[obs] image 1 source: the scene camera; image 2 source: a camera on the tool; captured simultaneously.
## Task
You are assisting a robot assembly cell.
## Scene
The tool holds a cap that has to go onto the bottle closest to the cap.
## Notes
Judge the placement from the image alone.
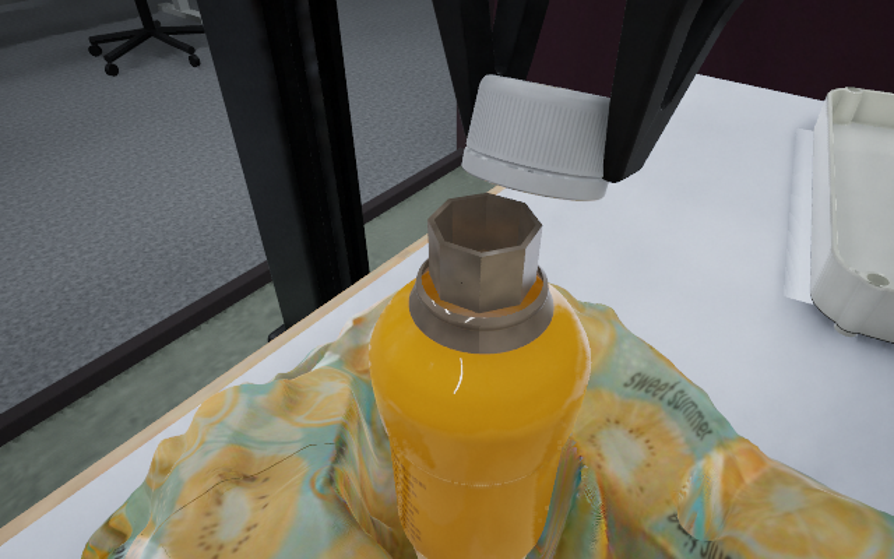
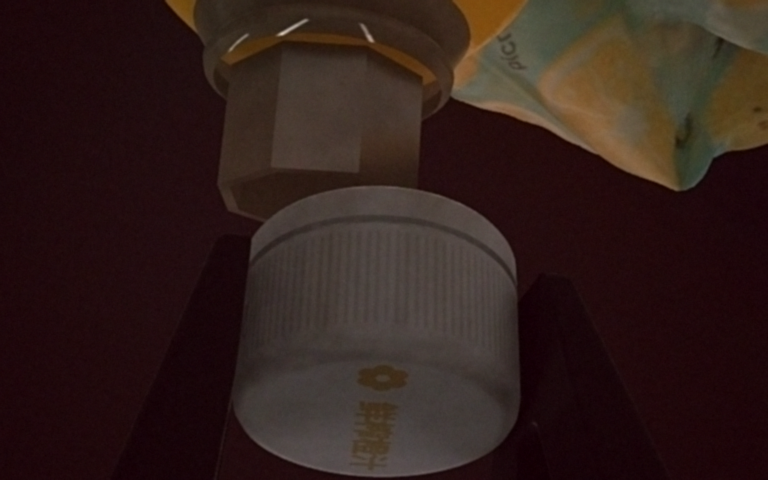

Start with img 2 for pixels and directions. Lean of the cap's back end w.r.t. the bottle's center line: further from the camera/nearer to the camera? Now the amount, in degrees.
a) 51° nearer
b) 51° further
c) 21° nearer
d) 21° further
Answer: c
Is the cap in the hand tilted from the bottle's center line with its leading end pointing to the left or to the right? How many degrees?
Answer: Left, 1°
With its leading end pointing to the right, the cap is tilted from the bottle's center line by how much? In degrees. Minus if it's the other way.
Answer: -1
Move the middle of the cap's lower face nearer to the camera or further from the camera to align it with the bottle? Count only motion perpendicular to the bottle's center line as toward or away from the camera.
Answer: Further
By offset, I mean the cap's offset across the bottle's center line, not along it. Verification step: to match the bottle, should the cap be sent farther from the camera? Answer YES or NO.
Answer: YES
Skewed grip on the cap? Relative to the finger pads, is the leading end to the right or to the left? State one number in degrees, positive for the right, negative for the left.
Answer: 1
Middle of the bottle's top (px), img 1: (484,222)
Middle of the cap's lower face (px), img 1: (532,180)
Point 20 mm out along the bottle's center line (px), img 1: (488,139)
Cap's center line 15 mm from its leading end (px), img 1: (549,109)
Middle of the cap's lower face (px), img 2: (380,272)
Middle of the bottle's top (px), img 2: (318,204)
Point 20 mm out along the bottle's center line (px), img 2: (305,362)
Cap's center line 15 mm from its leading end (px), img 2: (376,387)
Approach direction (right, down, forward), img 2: [0.06, -0.96, 0.29]
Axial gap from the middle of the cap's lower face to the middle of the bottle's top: 10 mm
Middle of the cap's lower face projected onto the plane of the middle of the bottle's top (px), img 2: (385,192)
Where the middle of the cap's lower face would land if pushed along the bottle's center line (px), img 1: (528,218)
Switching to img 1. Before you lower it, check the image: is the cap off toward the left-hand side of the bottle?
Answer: No
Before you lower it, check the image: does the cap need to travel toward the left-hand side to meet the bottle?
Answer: Yes
